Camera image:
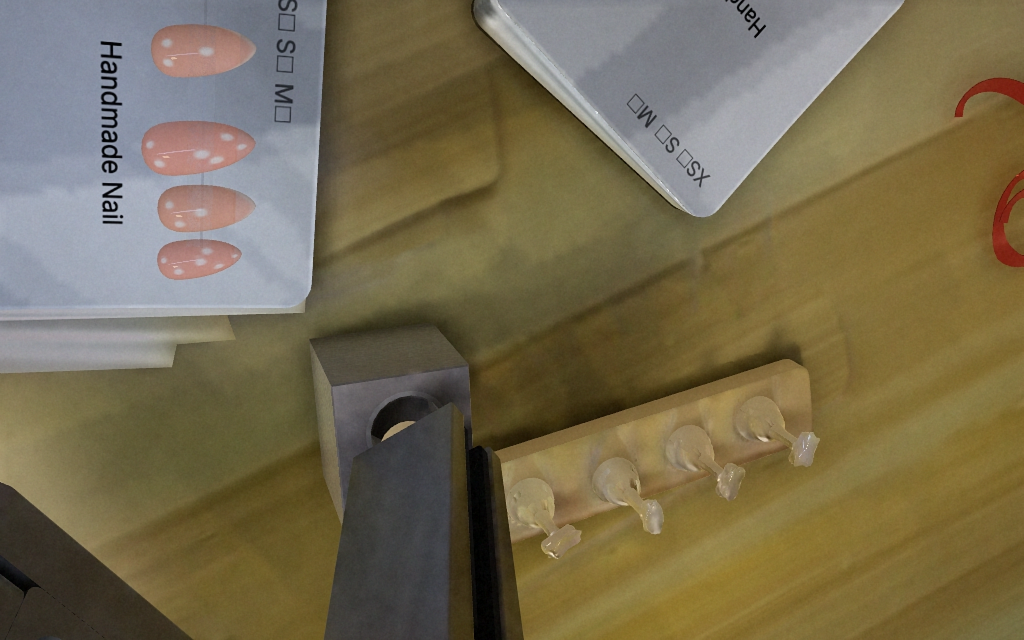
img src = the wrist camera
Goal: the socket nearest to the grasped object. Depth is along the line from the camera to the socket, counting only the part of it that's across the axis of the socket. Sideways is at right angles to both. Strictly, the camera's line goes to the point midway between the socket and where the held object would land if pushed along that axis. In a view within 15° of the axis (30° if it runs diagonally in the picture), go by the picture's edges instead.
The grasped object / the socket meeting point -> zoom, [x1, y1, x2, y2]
[350, 340, 520, 510]
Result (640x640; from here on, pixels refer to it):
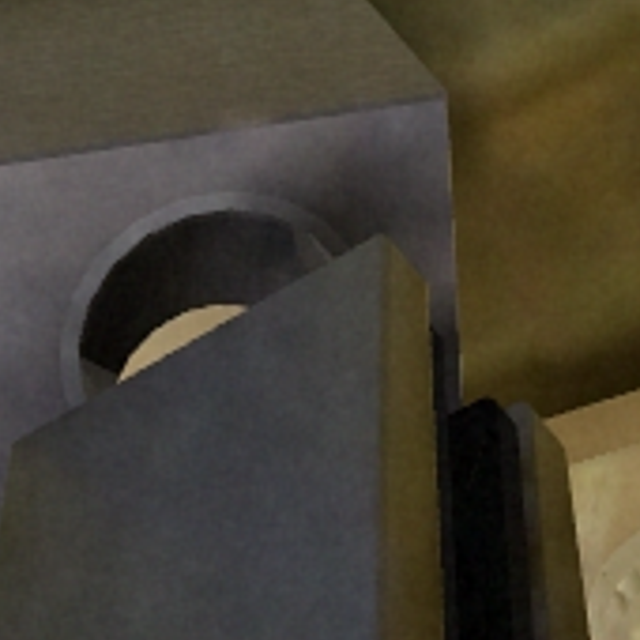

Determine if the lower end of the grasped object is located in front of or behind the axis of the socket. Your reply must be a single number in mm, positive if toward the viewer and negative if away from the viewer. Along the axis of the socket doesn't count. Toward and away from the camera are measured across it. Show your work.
Leading end at (211, 412), socket at (219, 343)
Gap along the axis ≈ 4.7 mm
Pushed straight in, it lands at (191, 379)
Its miss has a component of 16.9 px away from the viewer
Scale that way ≈ 16.41 px/mm
Offset = 16.9 / 16.41 = 1.0 mm
Answer: -1.0

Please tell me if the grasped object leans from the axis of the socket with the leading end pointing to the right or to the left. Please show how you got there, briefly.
Leading end at (211, 412)
10 mm back along its center line: (290, 468)
If it were straight, that would be at (254, 489)
The difference has a component of 41.6 px to the right
At about 19.66 px/mm, that's 41.6 / 19.66 = 2.1 mm
Its back end leans asin(2.1 / 10) = 12° that way, so its leading end points to the left
Answer: Left
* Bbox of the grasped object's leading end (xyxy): [105, 304, 313, 520]
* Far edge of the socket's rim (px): (282, 452)
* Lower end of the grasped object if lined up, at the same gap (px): (239, 376)
